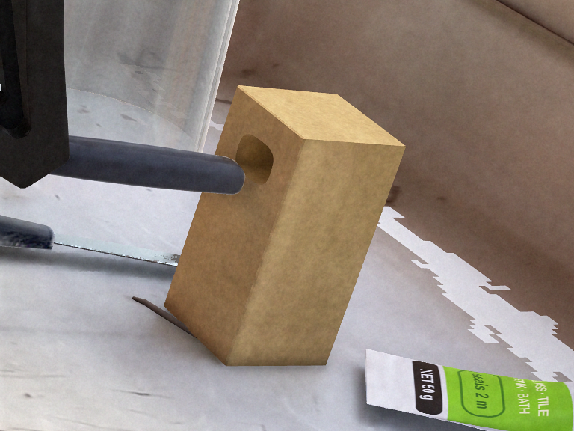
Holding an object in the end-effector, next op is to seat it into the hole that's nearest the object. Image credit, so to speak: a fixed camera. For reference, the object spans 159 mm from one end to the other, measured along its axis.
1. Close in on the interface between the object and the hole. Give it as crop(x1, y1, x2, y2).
crop(30, 30, 330, 330)
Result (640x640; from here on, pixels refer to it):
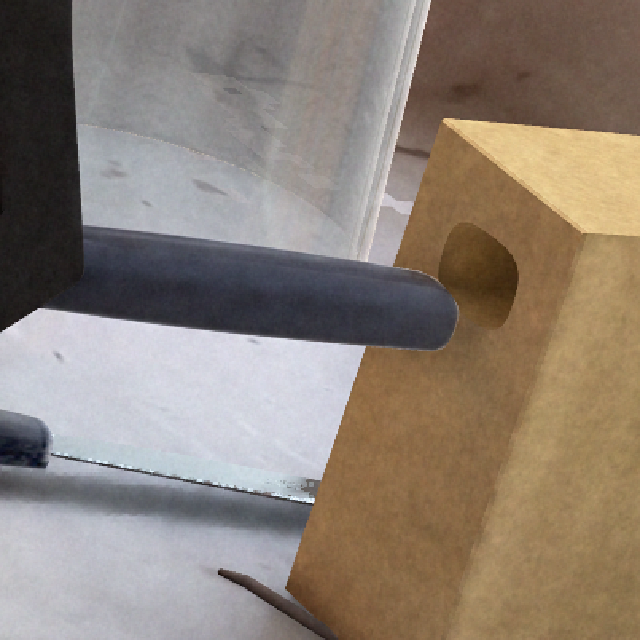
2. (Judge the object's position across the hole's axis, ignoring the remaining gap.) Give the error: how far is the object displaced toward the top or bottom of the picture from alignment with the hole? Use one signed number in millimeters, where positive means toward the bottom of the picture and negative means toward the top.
+4.8 mm
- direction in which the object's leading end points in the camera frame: [0.87, 0.09, 0.48]
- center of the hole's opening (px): (478, 275)
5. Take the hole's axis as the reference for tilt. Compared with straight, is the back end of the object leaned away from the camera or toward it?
Away from the camera
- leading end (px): (447, 313)
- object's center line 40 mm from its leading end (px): (151, 279)
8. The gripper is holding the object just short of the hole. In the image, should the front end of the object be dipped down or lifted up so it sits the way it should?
up
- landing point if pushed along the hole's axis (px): (474, 315)
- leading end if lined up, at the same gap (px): (451, 274)
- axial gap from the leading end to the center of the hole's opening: 4.2 mm
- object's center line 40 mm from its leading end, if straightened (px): (177, 297)
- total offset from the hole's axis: 4.8 mm
